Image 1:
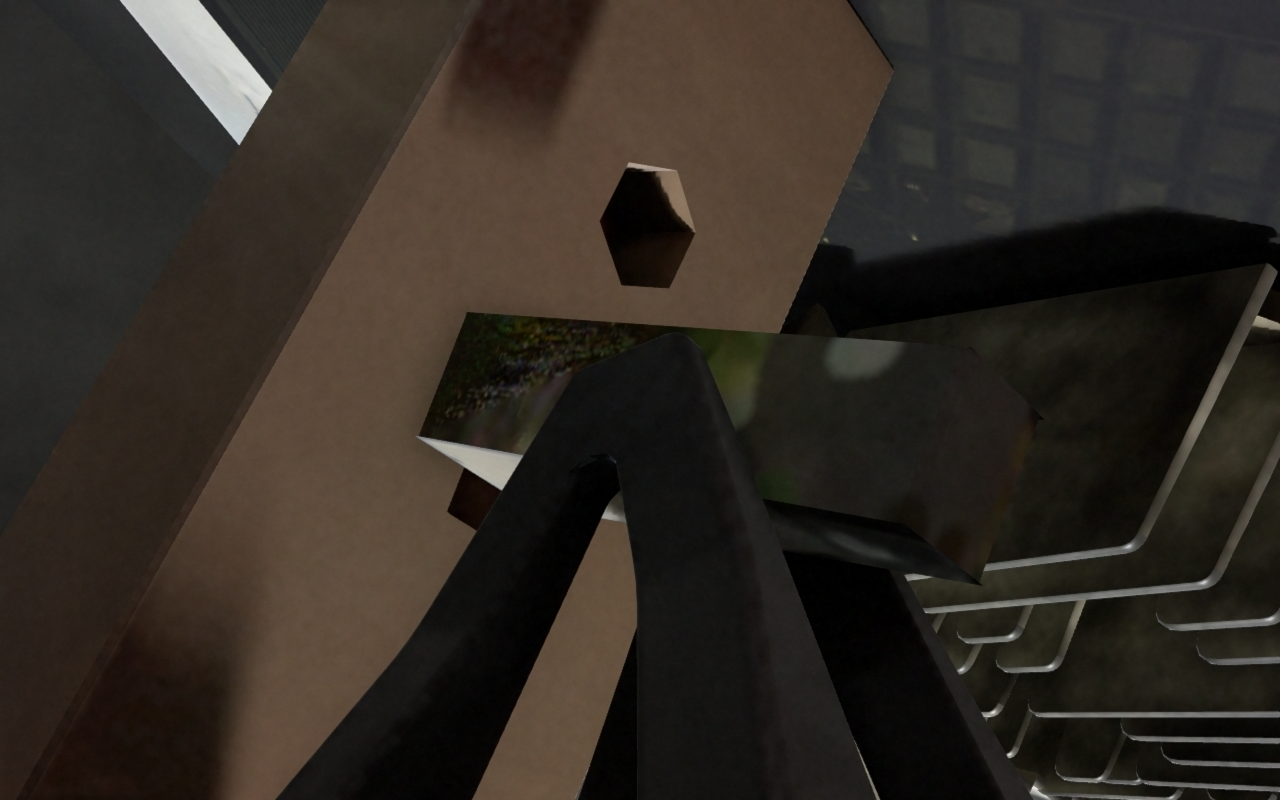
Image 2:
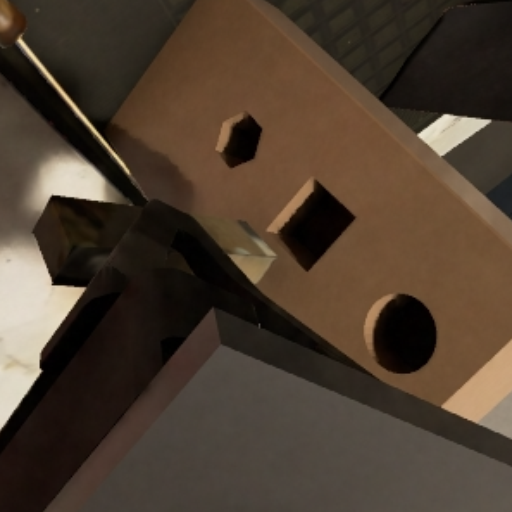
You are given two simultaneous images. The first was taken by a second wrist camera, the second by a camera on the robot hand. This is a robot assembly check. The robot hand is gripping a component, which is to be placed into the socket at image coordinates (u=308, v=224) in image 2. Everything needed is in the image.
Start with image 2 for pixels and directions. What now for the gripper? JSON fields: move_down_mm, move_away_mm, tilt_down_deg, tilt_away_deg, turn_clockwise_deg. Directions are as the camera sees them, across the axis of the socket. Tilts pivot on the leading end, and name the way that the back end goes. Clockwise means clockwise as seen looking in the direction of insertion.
{"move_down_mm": -15.1, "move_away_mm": -12.1, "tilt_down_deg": -3, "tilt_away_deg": -3, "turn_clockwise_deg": 0}
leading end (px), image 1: (492, 410)
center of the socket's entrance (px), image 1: (528, 476)
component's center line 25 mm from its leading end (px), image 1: (625, 424)
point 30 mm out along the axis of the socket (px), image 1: (685, 512)
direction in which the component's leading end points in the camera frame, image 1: [-0.67, -0.06, 0.74]
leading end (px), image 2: (245, 261)
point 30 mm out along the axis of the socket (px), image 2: (248, 207)
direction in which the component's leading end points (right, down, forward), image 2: [0.70, 0.18, 0.69]
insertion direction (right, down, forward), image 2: [0.66, 0.23, 0.72]
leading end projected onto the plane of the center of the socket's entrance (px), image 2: (267, 265)
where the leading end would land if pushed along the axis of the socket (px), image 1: (440, 400)
